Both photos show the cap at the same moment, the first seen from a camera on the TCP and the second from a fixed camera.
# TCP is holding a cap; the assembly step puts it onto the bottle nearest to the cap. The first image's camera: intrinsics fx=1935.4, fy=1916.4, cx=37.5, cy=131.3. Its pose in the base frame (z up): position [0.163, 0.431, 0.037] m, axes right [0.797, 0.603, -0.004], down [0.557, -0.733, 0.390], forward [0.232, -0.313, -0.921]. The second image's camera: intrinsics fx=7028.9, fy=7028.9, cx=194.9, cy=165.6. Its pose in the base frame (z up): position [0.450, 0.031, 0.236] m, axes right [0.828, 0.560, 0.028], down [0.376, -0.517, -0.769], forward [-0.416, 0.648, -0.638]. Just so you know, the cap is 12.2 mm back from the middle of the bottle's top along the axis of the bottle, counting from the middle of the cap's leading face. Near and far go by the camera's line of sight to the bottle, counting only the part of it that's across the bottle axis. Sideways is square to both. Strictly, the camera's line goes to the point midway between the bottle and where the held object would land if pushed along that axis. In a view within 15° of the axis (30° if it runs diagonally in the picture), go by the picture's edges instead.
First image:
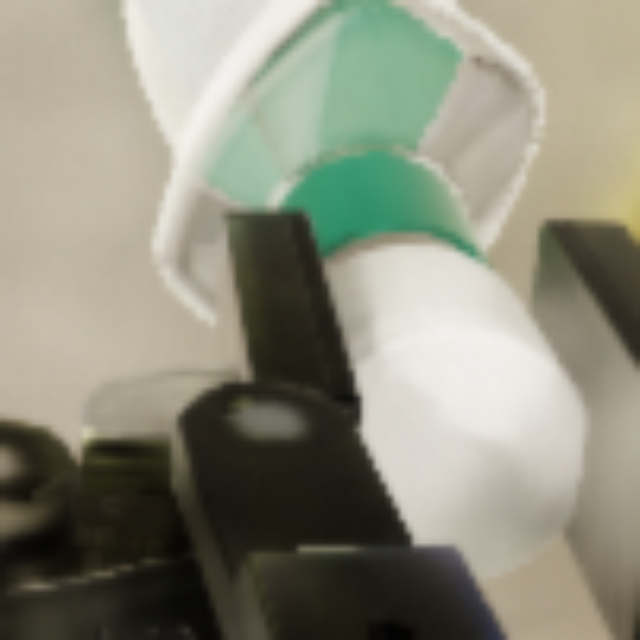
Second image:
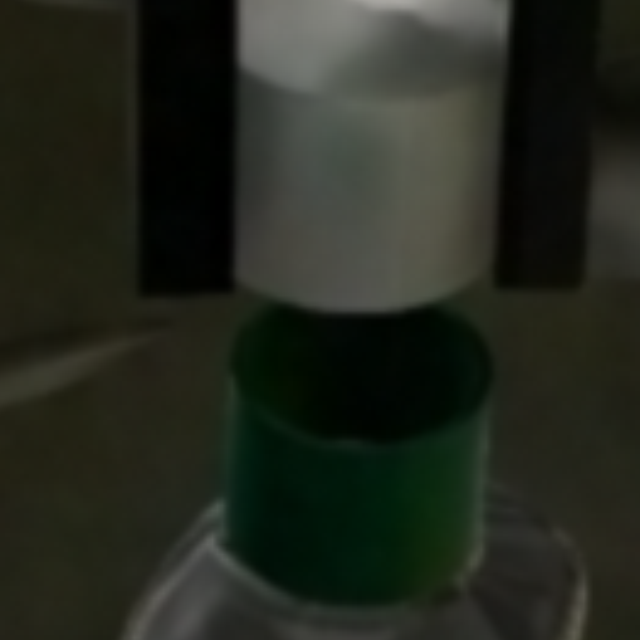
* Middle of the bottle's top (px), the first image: (394, 319)
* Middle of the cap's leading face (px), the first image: (403, 366)
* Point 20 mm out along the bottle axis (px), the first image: (433, 433)
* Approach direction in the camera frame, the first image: [0.00, -0.39, 0.92]
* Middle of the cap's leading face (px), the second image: (349, 229)
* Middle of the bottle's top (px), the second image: (361, 365)
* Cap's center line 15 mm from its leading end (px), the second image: (358, 63)
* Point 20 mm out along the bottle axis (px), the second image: (372, 165)
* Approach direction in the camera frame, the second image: [-0.03, 0.77, 0.64]
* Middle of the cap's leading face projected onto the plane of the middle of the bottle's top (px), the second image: (342, 349)
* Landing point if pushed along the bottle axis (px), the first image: (381, 301)
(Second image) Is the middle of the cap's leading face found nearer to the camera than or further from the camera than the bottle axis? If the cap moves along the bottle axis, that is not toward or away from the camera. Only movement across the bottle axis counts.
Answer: Further
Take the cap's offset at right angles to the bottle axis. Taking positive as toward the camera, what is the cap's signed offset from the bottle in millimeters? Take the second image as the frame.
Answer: -1.8 mm
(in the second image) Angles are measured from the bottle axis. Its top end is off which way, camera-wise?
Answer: Away from the camera.
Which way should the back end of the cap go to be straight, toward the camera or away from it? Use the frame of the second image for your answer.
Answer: Toward the camera, by 6.2°.
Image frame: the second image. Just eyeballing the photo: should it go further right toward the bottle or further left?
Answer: It should go further right.
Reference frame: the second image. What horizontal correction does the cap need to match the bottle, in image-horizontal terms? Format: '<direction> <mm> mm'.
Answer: right 1.5 mm
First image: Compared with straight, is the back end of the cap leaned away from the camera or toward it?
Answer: Toward the camera
